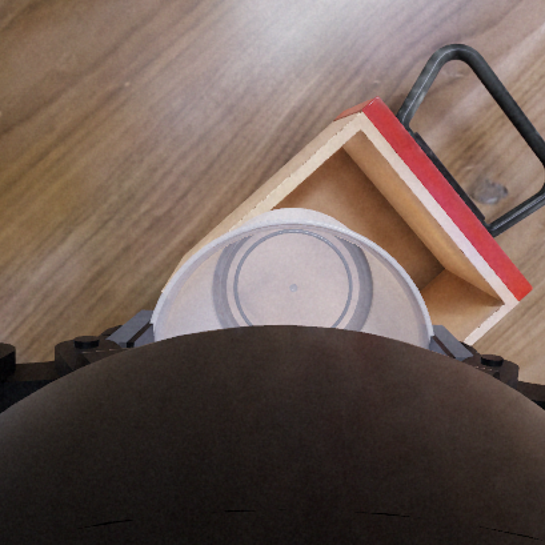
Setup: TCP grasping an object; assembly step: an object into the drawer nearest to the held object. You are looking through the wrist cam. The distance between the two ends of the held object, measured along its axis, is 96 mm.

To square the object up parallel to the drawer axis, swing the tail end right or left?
Right
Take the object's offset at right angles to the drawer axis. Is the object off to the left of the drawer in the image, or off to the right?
It's off to the left.
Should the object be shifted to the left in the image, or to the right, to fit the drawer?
It should be shifted to the right.
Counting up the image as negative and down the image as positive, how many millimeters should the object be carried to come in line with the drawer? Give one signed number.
+7.1 mm
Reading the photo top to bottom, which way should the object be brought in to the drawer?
Toward the bottom
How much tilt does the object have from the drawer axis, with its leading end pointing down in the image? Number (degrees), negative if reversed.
+1
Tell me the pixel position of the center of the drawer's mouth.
[350, 298]
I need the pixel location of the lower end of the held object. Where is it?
[293, 287]
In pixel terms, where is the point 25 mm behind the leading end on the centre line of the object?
[293, 301]
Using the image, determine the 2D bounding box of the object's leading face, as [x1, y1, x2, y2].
[220, 216, 364, 356]
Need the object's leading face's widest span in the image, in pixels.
144 px
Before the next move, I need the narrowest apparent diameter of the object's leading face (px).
140 px
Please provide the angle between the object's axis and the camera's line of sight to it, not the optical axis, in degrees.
12°
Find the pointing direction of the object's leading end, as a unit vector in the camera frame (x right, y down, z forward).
[-0.09, -0.17, 0.98]
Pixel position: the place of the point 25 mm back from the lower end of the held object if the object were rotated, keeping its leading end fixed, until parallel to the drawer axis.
[298, 301]
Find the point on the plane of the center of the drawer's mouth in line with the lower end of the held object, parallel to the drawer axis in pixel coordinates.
[292, 284]
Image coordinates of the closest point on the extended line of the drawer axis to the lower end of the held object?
[352, 301]
